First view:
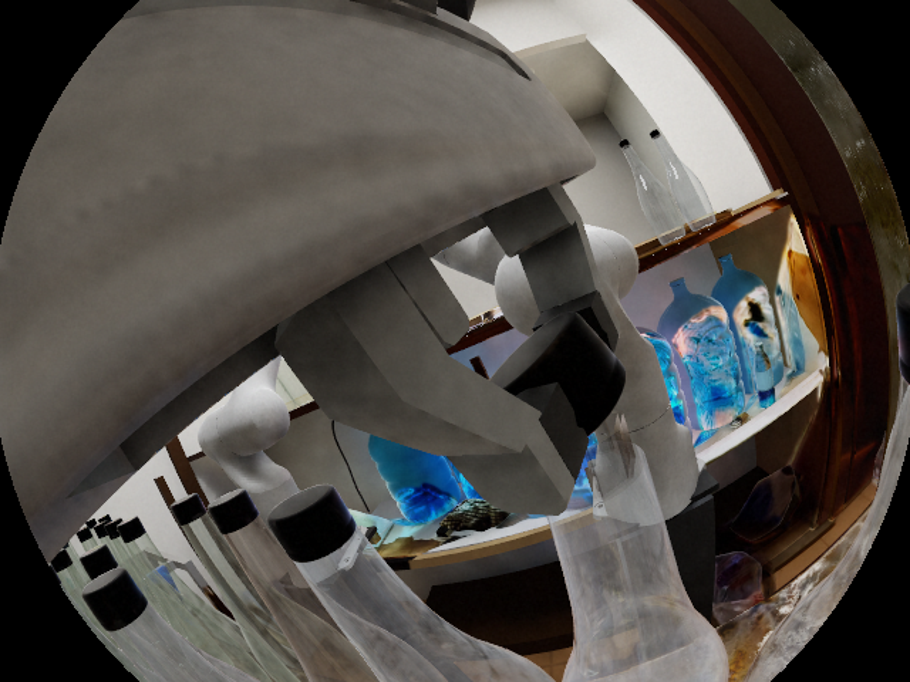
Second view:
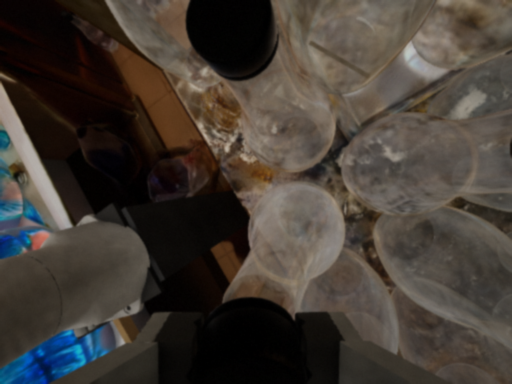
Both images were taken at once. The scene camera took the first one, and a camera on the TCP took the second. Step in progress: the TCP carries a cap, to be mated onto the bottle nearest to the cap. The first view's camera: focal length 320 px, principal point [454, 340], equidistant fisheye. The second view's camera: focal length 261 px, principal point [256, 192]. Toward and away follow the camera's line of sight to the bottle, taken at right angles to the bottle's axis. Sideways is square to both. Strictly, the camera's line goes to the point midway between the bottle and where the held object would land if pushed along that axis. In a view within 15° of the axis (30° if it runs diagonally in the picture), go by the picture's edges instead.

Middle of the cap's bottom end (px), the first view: [574, 408]
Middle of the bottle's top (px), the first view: [577, 431]
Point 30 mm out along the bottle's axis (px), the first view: [532, 318]
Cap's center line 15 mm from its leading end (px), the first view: [532, 363]
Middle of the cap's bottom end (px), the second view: [249, 335]
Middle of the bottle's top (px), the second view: [249, 329]
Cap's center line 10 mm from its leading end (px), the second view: [249, 365]
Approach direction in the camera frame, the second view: [0.23, -0.06, 0.97]
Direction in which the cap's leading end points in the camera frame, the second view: [-0.02, -0.32, 0.95]
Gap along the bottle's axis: 7 mm
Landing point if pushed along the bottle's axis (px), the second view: [254, 323]
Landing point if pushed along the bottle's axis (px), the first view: [583, 434]
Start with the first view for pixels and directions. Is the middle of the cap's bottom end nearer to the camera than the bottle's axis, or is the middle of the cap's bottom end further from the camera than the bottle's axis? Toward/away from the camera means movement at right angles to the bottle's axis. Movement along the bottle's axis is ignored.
Nearer
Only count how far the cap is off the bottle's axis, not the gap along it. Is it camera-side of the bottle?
Yes.
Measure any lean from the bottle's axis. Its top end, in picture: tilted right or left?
left
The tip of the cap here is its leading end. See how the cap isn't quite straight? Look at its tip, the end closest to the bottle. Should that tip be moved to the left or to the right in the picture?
Left
